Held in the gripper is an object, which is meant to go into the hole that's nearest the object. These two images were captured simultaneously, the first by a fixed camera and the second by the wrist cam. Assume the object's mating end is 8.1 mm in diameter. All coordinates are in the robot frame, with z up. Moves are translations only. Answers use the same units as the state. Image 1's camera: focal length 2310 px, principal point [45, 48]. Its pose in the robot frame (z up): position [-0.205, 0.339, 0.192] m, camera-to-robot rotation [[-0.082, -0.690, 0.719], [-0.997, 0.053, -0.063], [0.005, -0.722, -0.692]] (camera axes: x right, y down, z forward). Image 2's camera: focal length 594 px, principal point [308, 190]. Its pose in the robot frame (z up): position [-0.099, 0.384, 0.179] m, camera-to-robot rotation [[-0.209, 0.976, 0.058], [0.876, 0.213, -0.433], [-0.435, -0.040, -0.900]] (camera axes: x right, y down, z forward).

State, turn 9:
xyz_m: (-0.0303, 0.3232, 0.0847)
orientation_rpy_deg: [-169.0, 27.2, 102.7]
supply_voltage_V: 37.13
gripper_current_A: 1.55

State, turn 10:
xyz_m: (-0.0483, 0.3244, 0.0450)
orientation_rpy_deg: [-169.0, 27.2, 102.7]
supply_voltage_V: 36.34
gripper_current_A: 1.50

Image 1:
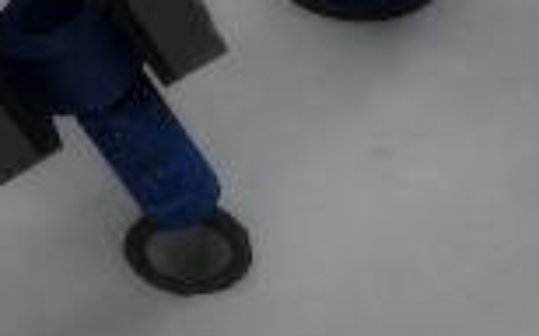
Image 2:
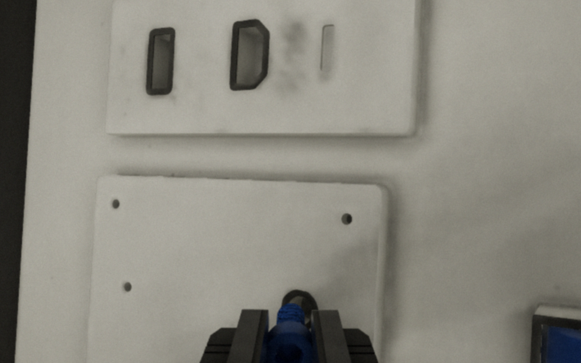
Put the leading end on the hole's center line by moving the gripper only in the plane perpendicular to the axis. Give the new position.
(-0.0487, 0.3239, 0.0450)
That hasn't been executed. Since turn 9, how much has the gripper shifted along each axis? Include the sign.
(-0.0180, 0.0012, -0.0397)
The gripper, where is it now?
(-0.0483, 0.3244, 0.0450)
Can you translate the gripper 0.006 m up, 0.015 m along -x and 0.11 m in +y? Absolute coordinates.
(-0.0633, 0.4344, 0.0510)
